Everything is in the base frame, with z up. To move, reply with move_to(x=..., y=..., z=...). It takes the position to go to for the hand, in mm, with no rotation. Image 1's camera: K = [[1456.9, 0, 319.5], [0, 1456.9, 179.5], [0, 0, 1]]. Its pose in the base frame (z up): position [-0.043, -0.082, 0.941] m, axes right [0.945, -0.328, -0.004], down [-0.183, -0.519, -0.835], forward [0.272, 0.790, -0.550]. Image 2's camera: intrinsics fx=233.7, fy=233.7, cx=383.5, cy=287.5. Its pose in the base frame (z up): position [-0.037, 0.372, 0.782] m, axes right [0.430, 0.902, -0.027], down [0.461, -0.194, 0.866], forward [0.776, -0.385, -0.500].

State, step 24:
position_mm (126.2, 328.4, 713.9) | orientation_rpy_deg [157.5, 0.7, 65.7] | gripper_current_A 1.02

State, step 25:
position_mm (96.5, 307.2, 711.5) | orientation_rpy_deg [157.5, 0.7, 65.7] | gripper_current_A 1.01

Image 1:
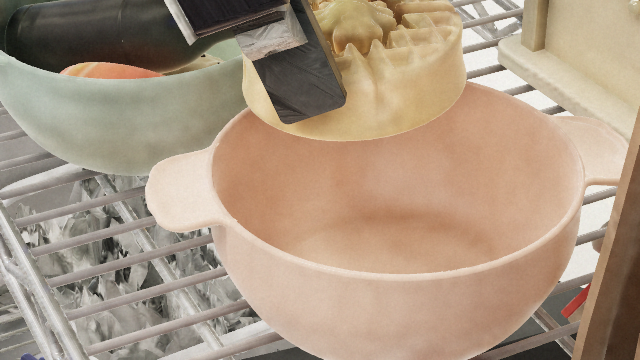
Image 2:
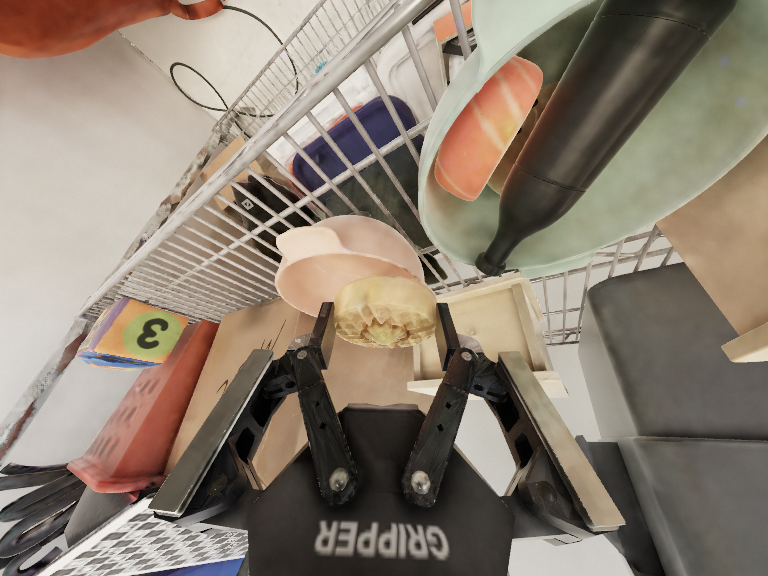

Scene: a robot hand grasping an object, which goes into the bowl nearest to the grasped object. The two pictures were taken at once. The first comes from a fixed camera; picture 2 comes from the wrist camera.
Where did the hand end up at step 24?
(126.2, 328.4, 713.9)
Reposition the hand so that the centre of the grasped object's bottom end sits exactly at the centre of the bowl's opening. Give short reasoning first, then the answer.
Now at (96.5, 307.2, 711.5)
Move by (2.0, -31.0, -11.5)
x: 96.5 + 2.0 = 98.5
y: 307.2 - 31.0 = 276.2
z: 711.5 - 11.5 = 700.0
Answer: move_to(x=98.5, y=276.2, z=700.0)
